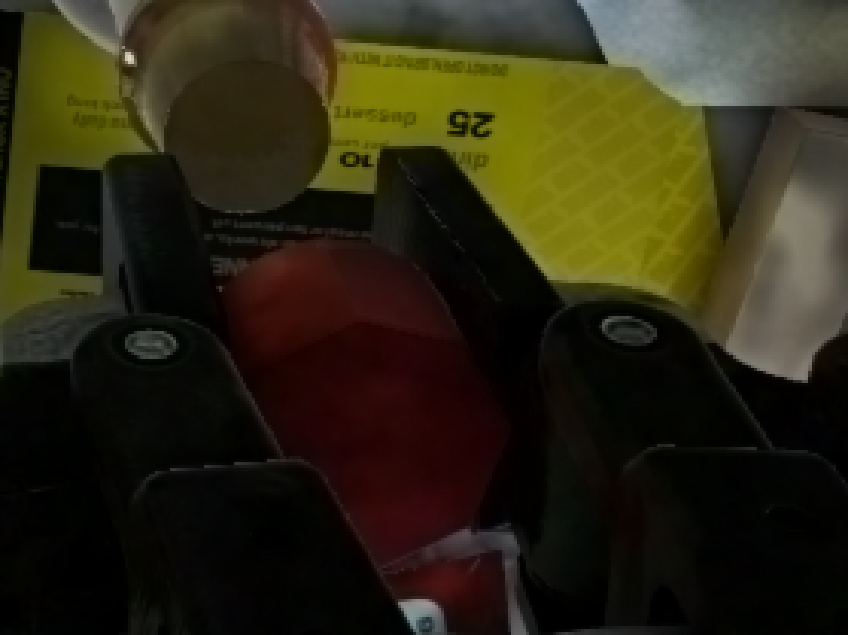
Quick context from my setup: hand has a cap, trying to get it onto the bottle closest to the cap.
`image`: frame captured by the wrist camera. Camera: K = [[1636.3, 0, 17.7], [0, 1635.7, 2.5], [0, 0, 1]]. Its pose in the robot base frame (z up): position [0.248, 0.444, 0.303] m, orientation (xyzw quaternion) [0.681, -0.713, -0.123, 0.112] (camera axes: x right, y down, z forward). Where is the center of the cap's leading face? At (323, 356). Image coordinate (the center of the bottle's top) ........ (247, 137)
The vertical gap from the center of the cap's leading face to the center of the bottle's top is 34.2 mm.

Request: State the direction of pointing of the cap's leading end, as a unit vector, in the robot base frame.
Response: [-0.01, 0.06, -1.00]
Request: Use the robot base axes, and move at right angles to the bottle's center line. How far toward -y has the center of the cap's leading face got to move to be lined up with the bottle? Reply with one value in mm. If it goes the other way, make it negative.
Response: -2.6
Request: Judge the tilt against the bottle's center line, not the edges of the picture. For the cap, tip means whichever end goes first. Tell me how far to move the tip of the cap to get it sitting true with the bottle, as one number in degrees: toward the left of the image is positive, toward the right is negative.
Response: -3.5°
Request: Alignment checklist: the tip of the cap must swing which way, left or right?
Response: right
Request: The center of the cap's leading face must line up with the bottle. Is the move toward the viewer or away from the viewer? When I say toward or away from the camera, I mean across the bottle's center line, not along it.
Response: Toward
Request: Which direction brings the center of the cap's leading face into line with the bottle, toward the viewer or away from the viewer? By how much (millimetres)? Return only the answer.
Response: Toward, 6.8 mm
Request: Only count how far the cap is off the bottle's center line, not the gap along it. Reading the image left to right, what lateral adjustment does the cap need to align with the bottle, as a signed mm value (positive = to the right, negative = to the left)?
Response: -0.8 mm
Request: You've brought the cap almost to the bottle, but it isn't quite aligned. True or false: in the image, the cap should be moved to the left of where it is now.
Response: True
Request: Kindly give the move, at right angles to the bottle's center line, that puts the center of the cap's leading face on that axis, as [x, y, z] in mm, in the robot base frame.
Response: [6.4, 2.6, 0.0]
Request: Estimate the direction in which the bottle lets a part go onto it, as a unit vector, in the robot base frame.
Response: [0.00, 0.00, -1.00]
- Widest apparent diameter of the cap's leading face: 264 px
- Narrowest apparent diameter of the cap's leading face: 226 px
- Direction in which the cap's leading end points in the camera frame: [-0.05, -0.32, 0.95]
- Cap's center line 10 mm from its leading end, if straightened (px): (343, 420)
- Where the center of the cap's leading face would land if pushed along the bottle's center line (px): (271, 190)
